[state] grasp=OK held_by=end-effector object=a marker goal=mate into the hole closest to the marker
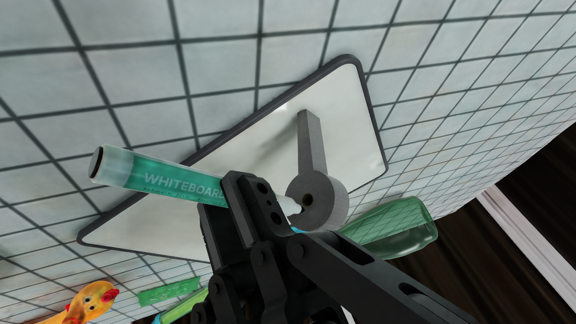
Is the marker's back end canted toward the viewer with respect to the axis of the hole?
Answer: No
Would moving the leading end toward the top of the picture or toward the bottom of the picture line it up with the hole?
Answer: Up
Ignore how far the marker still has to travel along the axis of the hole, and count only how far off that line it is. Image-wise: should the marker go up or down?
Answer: Up
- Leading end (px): (304, 210)
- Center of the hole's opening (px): (307, 199)
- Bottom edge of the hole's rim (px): (306, 205)
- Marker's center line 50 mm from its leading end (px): (247, 197)
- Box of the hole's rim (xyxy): [302, 193, 312, 205]
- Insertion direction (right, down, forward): [0.64, 0.24, 0.73]
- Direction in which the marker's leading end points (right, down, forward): [0.69, 0.25, 0.68]
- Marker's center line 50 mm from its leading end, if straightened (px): (252, 198)
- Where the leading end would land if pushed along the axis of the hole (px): (307, 211)
